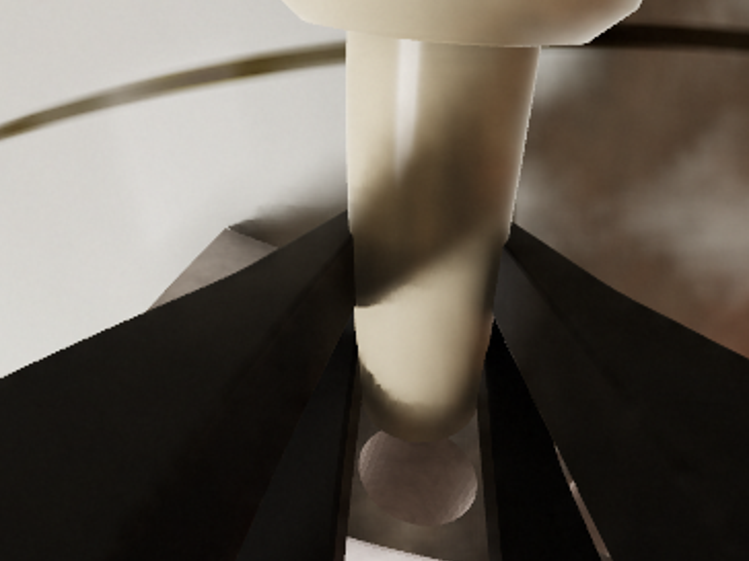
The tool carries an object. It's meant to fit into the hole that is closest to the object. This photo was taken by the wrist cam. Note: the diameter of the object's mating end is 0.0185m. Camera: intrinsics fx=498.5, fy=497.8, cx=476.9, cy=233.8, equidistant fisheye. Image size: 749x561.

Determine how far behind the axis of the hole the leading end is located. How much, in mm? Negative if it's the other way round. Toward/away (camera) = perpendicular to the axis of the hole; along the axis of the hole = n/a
3.9
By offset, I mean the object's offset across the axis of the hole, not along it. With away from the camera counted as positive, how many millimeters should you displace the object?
-3.9 mm
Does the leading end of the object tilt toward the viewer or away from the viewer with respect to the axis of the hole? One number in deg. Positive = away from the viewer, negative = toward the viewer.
4.8
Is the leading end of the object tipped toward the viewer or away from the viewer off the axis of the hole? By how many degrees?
Away, 4.8°
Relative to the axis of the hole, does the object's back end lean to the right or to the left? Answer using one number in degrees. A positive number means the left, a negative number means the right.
13.4
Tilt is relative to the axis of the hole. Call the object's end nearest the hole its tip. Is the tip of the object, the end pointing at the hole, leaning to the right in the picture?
Yes
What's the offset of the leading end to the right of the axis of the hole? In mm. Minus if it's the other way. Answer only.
-4.8
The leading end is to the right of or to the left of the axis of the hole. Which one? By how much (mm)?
Left, 4.8 mm
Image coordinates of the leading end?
(419, 400)
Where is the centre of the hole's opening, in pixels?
(419, 472)
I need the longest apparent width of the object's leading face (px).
114 px
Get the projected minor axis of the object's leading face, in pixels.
84 px
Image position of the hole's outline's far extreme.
(437, 432)
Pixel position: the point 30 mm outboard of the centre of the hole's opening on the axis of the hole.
(486, 342)
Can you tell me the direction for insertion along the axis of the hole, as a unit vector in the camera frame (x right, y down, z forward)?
[-0.34, 0.83, 0.44]
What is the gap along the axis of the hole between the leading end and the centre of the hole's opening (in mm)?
11.6 mm
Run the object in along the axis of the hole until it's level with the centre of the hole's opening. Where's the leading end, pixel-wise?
(400, 443)
